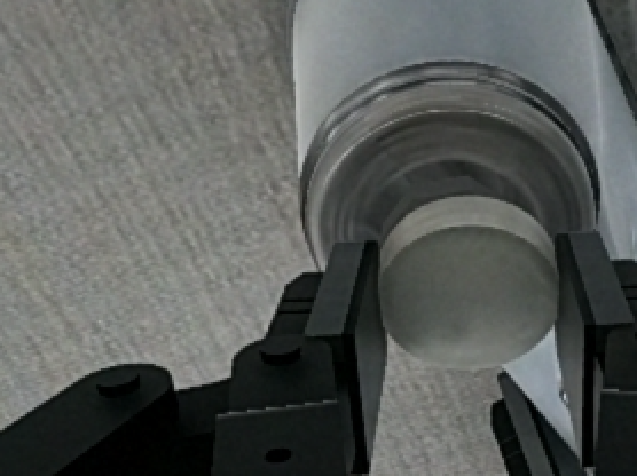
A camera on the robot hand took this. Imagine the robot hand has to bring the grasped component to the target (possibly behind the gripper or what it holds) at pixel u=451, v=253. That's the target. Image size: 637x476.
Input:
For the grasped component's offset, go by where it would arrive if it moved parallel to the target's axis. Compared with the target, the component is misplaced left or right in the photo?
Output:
Right
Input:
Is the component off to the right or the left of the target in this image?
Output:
The right
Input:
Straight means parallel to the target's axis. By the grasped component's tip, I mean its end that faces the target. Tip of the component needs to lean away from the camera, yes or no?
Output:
Yes
